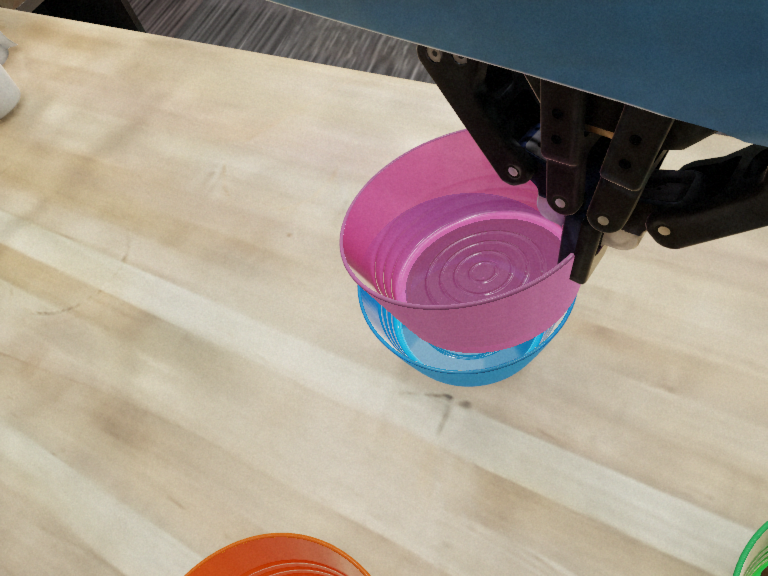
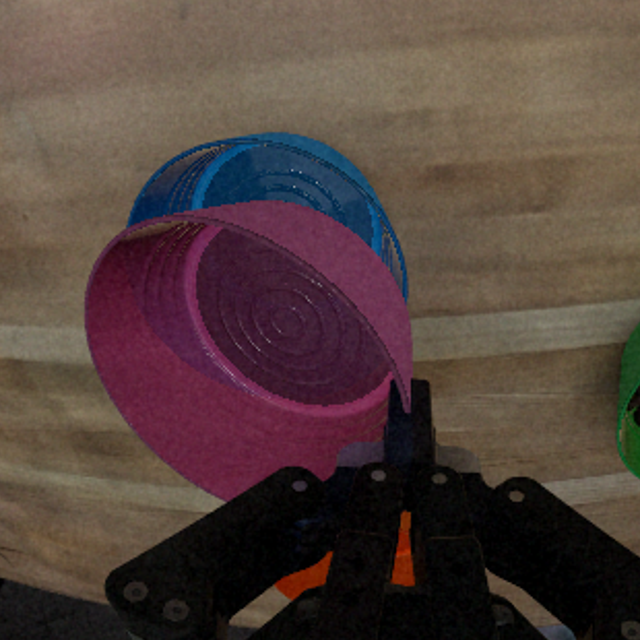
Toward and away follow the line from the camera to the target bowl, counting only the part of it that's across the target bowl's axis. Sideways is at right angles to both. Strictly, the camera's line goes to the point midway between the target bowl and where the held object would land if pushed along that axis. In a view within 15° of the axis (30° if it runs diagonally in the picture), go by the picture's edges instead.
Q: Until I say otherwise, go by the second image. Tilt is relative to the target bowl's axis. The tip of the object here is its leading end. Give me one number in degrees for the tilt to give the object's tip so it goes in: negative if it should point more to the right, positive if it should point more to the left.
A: +12°
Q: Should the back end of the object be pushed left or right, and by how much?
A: Right, 12°
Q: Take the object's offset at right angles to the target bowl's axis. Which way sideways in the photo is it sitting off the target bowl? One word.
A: right
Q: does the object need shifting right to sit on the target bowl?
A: no
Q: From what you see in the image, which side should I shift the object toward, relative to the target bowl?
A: The left
